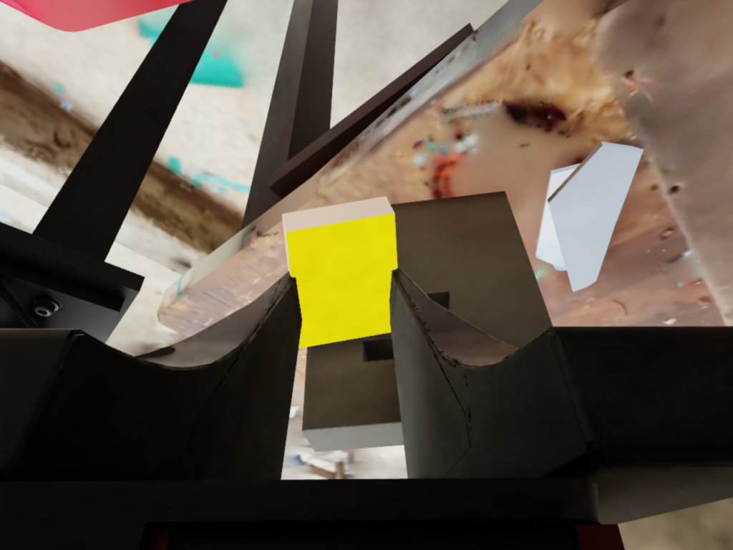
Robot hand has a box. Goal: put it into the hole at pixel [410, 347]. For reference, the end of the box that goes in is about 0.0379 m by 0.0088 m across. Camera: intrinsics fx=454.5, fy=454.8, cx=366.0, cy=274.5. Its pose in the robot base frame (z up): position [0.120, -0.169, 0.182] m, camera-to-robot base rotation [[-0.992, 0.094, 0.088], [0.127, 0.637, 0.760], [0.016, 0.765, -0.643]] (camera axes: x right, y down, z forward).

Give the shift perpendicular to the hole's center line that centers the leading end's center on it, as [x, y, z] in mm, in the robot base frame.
[-21.9, 0.0, -3.4]
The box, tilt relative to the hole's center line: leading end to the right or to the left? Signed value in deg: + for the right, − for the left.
-11
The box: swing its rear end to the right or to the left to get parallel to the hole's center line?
Left
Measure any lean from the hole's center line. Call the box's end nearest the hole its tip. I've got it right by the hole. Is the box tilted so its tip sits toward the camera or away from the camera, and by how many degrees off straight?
Tip toward the camera, 6°
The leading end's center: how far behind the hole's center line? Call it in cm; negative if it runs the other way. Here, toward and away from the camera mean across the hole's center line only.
-0.1
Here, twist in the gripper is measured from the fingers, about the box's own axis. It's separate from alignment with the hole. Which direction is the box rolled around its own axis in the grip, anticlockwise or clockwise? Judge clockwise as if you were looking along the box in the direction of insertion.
Anticlockwise
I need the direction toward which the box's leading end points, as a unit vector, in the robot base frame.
[0.18, 0.98, 0.13]
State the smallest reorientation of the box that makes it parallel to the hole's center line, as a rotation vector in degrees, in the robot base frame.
[-7, 0, 10]
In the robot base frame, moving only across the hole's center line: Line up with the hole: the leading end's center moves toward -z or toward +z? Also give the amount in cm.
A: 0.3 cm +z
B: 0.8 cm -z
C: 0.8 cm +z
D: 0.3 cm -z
D
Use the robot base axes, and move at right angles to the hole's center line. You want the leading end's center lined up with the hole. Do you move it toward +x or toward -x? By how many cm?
2.2 cm -x
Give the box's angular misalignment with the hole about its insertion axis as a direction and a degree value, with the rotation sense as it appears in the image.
anticlockwise 13 deg
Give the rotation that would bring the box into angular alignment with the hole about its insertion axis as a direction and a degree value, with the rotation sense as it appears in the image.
clockwise 13 deg
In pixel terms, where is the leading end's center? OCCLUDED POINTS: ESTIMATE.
(348, 330)
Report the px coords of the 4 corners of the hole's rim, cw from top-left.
(362, 341), (457, 332), (461, 352), (363, 361)
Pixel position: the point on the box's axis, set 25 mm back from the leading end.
(349, 280)
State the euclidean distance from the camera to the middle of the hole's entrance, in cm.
18.5 cm
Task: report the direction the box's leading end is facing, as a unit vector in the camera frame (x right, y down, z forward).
[-0.05, 0.74, 0.67]
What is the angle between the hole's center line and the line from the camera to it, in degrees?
31
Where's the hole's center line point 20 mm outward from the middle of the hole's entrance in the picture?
(407, 318)
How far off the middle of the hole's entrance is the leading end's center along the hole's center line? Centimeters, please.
2.1 cm
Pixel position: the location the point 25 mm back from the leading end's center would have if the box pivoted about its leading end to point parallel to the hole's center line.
(336, 287)
